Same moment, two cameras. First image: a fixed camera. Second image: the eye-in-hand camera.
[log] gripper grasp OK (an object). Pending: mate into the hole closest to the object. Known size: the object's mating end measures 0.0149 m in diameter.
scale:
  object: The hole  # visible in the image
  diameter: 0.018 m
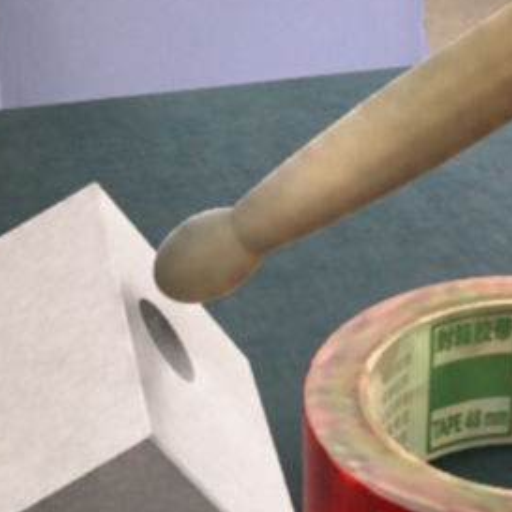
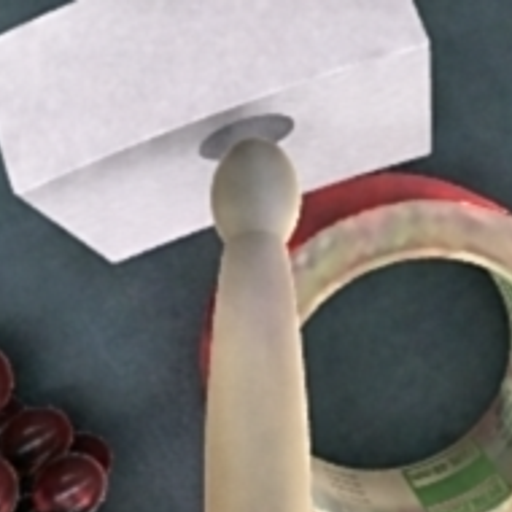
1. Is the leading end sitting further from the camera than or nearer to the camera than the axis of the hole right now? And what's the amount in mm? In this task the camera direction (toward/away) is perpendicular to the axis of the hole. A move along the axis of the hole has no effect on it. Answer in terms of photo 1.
4.5 mm nearer
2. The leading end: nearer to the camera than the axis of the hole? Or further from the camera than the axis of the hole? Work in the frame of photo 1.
nearer
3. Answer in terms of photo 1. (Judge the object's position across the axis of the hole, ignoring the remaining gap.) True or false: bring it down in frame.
True
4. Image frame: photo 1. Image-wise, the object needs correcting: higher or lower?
Lower
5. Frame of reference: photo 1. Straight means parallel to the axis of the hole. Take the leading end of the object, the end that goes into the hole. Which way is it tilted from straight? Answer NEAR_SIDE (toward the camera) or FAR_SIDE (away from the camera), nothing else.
FAR_SIDE
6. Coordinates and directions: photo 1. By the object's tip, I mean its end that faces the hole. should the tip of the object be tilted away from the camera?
no
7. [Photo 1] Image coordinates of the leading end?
(162, 286)
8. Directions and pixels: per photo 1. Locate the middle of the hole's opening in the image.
(167, 340)
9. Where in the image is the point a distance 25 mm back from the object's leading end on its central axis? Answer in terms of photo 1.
(266, 219)
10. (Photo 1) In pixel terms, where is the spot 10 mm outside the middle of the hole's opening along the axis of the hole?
(214, 312)
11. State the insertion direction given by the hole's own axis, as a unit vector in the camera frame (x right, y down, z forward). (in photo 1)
[-0.86, 0.51, -0.02]
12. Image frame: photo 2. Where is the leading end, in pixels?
(255, 141)
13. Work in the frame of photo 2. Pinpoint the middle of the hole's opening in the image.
(246, 137)
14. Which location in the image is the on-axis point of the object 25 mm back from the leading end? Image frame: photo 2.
(255, 266)
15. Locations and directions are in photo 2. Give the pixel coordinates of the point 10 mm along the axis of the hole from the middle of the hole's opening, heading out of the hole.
(263, 184)
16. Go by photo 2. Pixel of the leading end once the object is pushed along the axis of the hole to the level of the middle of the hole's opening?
(246, 115)
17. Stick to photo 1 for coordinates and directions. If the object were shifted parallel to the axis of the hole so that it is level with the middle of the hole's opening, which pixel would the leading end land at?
(136, 301)
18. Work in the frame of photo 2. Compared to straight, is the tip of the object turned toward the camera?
No
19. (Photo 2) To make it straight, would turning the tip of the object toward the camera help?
Yes
